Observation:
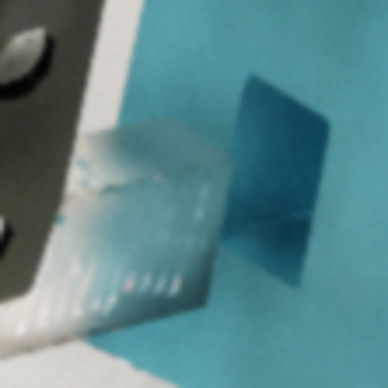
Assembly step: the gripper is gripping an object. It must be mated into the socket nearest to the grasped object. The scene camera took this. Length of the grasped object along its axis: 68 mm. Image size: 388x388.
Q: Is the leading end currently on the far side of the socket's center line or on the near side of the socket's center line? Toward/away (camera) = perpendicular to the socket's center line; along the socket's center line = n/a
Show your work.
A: Leading end at (190, 210), socket at (272, 180)
Gap along the axis ≈ 7.1 mm
Pushed straight in, it lands at (240, 198)
Its miss has a component of 35.9 px to the far side
Scale that way ≈ 9.63 px/mm
Offset = 35.9 / 9.63 = 3.7 mm
Final answer: far side

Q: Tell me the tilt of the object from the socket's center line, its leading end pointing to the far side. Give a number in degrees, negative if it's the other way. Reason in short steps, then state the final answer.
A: Leading end at (190, 210)
10 mm back along its center line: (106, 227)
If it were straight, that would be at (116, 227)
The difference has a component of 10.1 px to the far side
At about 9.78 px/mm, that's 10.1 / 9.78 = 1.0 mm
Its tail end leans asin(1.0 / 10) = 6° that way, so its leading end points to the near side
Final answer: -6

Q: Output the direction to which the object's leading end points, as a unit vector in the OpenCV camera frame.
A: [0.65, -0.09, 0.75]
